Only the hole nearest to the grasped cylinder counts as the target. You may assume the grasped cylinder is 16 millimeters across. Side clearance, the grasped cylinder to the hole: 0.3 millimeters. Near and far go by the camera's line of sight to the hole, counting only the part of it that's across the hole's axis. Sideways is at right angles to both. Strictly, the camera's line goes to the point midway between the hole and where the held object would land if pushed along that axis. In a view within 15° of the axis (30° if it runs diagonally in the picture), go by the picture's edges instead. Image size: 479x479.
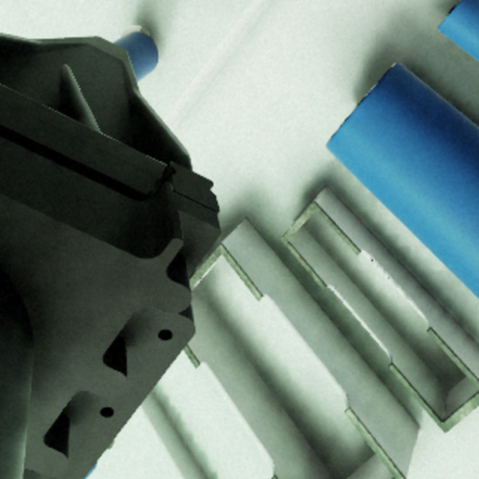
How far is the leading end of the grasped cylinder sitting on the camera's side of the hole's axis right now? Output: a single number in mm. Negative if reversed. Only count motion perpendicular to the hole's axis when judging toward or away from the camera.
+4.0
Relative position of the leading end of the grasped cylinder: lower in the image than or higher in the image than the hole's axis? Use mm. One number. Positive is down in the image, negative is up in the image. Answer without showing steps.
+1.9
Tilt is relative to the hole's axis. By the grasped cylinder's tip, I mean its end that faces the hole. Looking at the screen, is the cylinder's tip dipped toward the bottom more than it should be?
No
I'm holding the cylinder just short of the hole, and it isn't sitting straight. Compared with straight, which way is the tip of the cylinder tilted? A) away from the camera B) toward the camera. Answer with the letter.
A
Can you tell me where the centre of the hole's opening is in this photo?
[137, 48]
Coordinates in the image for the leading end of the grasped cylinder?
[139, 53]
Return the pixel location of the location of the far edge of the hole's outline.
[120, 53]
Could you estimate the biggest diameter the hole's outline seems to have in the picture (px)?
46 px
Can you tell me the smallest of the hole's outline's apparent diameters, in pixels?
35 px
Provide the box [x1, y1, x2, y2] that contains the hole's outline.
[119, 25, 155, 70]
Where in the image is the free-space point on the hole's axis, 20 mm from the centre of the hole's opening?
[106, 58]
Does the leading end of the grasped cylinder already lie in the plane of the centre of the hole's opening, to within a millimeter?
No
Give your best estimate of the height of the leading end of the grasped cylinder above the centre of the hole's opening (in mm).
5.2 mm
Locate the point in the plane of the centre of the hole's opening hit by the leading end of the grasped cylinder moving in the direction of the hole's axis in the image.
[146, 50]
